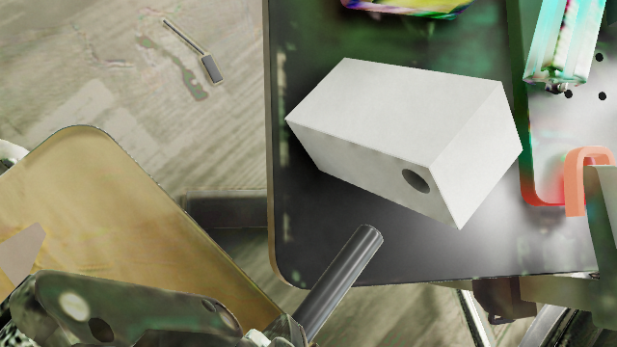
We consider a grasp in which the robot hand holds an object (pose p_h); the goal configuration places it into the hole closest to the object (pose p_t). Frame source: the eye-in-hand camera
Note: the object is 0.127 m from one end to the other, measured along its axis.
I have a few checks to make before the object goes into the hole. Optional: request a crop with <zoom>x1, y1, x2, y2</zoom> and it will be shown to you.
<zoom>270, 117, 500, 347</zoom>
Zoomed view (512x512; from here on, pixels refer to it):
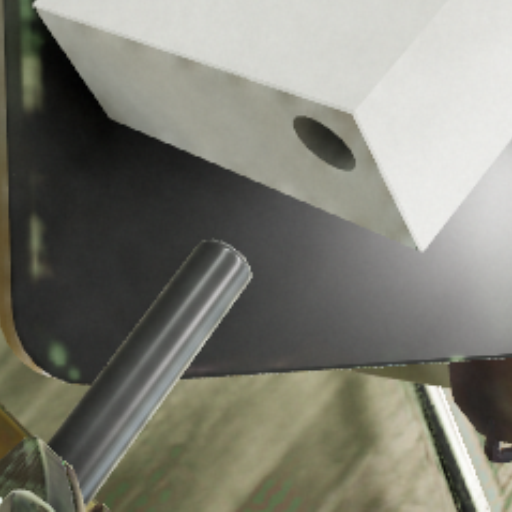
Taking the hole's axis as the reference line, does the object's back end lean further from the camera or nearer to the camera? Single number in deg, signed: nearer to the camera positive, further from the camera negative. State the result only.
8
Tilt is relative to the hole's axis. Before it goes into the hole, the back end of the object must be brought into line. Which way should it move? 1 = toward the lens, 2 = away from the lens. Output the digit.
2
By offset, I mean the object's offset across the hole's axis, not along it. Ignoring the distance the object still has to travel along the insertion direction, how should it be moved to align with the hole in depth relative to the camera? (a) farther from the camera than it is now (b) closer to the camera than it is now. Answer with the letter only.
a
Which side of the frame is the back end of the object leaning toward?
Right
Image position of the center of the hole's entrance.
(323, 143)
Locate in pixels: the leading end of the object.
(228, 255)
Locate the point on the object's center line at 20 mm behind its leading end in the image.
(162, 346)
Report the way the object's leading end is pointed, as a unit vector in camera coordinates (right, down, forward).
[0.59, -0.70, 0.40]
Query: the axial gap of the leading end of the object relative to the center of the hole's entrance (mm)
29.4
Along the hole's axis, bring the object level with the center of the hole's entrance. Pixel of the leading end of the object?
(332, 132)
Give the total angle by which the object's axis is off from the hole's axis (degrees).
8
